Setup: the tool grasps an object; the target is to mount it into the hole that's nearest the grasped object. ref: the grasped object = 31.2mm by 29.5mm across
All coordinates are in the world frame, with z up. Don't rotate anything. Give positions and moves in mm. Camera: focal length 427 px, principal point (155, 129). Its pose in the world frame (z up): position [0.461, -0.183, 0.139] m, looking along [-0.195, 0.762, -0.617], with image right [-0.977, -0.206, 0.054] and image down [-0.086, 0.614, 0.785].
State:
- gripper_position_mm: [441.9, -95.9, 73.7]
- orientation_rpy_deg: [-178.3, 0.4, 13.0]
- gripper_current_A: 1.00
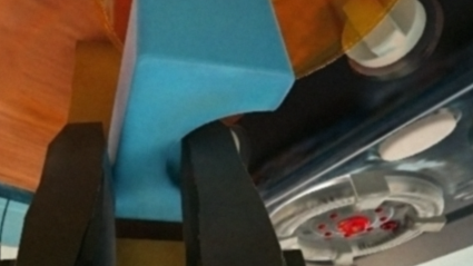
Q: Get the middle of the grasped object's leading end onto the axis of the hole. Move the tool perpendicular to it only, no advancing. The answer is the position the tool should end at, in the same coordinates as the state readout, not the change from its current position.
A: [443.3, -95.9, 76.9]
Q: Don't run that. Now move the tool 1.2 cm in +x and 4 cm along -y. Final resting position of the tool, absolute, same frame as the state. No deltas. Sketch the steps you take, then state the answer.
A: Now at [441.9, -95.9, 73.7]
Move by [12.0, -40.0, 0.0]
x: 441.9 + 12.0 = 453.9
y: -95.9 - 40.0 = -135.9
z: 73.7 + 0.0 = 73.7
Answer: [453.9, -135.9, 73.7]
